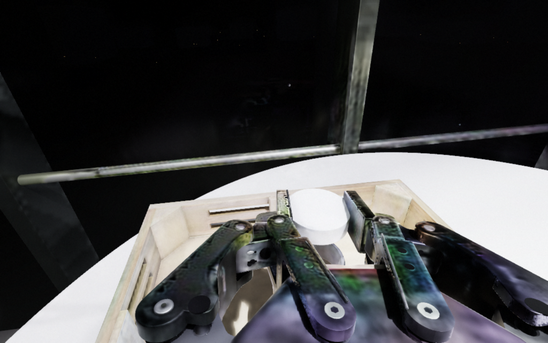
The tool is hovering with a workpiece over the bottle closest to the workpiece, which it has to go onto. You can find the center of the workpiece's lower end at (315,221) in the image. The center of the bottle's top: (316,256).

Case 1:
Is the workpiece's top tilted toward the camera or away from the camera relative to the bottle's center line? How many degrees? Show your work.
If it were straight, the workpiece would be seen about 48° from end-on
It's seen about 48° from end-on
Its top leans 48 - 48 = 0°
=> 0 degrees
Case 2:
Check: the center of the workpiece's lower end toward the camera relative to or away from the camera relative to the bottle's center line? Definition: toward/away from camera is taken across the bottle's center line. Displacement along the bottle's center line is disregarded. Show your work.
Bottom at (315,221), bottle at (316,256)
Gap along the axis ≈ 19.2 mm
Pushed straight on, it lands at (313,242)
Its miss has a component of 12.8 px away from the camera
Scale that way ≈ 1.17 px/mm
Offset = 12.8 / 1.17 = 10.9 mm
=> away
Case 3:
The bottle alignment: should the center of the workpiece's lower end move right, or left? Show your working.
Bottom at (315,221), bottle at (316,256)
Gap along the axis ≈ 19.2 mm
Pushed straight on, it lands at (313,242)
Its miss has a component of 3.5 px left
Scale that way ≈ 1.56 px/mm
Offset = 3.5 / 1.56 = 2.2 mm
=> right
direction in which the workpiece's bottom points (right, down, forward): [-0.02, 0.85, 0.53]
